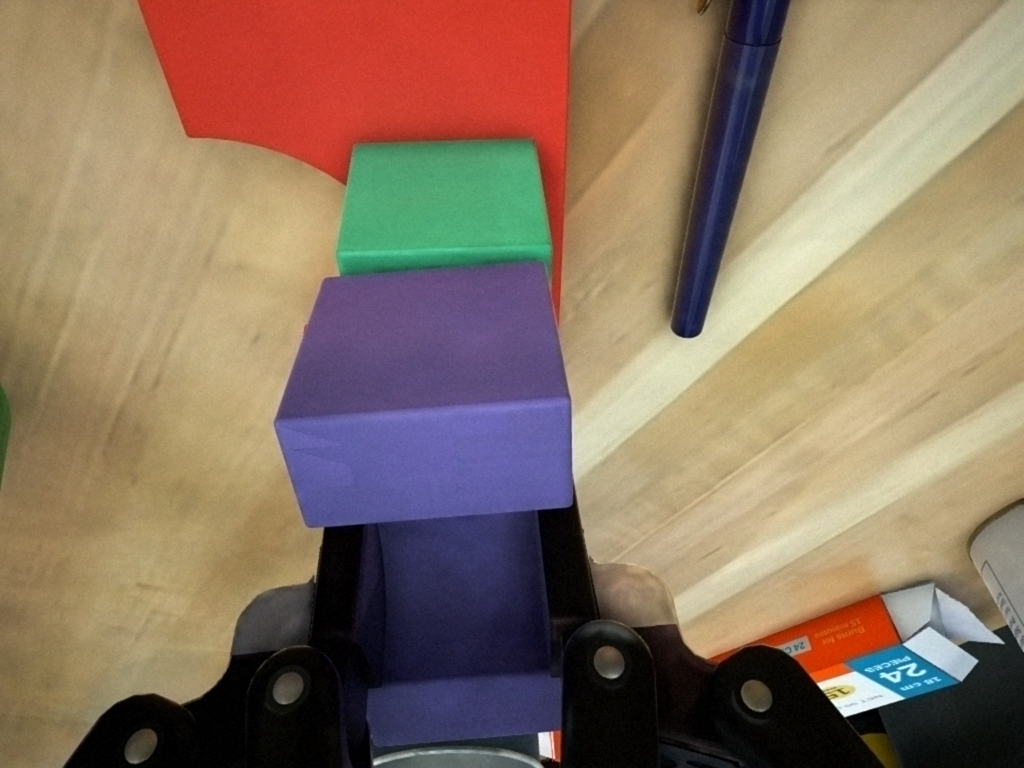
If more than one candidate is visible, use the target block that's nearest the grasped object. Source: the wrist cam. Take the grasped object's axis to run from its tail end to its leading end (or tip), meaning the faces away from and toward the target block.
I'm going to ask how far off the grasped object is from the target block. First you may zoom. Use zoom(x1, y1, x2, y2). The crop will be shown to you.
zoom(170, 158, 780, 768)
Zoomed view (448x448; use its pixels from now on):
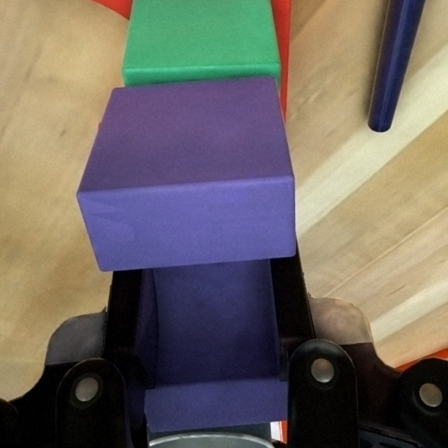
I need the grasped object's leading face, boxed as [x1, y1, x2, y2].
[111, 73, 283, 309]
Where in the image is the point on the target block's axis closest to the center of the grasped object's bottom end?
[212, 205]
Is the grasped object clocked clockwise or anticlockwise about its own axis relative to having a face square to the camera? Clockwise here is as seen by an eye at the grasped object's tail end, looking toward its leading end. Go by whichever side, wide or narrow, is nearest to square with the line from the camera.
anticlockwise
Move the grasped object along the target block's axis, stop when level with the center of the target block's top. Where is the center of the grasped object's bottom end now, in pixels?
[211, 181]
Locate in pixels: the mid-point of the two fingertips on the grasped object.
[209, 221]
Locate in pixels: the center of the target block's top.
[212, 177]
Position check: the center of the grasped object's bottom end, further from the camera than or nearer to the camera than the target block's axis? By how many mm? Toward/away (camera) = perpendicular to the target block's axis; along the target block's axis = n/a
further, 1.6 mm
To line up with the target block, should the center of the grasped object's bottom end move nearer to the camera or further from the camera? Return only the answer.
nearer
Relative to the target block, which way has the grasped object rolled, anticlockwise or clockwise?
anticlockwise
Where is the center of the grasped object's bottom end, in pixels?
[211, 208]
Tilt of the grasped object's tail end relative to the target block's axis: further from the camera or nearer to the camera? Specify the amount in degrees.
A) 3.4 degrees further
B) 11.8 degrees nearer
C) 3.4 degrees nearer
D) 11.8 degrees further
B
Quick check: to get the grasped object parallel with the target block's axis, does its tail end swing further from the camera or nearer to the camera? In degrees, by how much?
further, 11.8 degrees
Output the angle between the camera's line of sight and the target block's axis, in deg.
48.0 degrees
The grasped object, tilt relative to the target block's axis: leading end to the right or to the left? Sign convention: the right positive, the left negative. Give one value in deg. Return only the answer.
0.0
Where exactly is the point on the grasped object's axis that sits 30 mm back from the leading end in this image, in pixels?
[211, 295]
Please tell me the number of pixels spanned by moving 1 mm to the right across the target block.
3.6
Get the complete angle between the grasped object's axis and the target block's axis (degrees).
11.8 degrees
